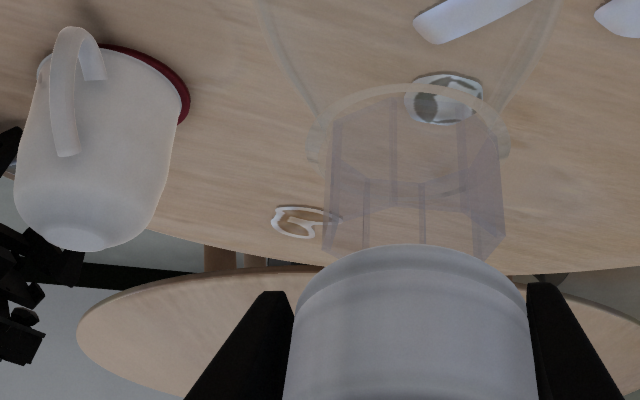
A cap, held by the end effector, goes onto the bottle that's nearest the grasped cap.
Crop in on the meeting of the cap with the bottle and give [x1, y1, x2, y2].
[260, 60, 600, 400]
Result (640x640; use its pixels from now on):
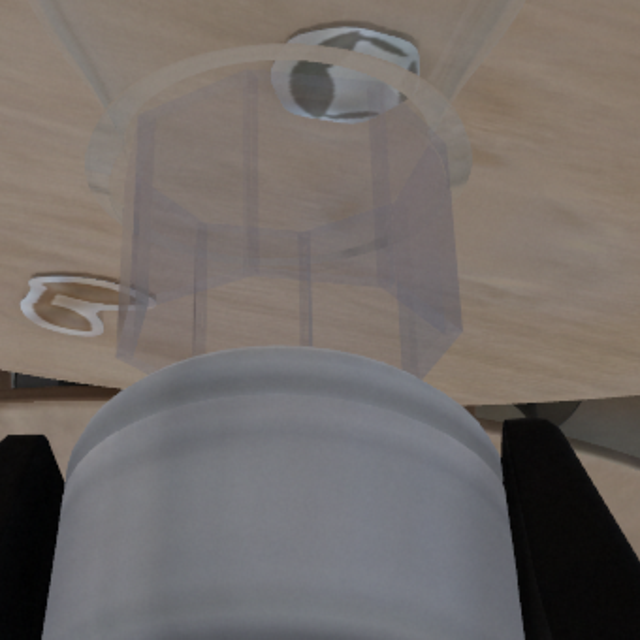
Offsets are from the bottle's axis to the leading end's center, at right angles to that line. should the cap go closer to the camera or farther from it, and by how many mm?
closer to the camera, 2 mm
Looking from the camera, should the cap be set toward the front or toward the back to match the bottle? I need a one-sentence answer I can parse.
It should be set toward the front.
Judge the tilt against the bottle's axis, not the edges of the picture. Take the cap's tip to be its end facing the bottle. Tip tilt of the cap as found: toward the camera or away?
As found, the tip is tilted 15.6° away from the camera.
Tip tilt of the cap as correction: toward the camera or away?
As correction, the tip should be tilted 15.6° toward the camera.
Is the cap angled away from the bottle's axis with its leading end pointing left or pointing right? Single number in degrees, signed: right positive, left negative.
0.7
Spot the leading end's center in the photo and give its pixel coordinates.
x=282, y=464
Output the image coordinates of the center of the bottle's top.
x=282, y=345
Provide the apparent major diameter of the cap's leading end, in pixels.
417 px
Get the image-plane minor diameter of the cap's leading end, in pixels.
235 px
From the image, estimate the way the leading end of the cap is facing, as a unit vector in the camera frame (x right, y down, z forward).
[0.09, -0.73, 0.68]
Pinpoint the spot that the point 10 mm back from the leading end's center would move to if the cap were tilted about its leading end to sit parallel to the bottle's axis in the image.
x=283, y=597
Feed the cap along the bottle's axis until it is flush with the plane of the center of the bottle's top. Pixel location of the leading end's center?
x=280, y=354
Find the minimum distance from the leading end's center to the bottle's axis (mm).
2 mm
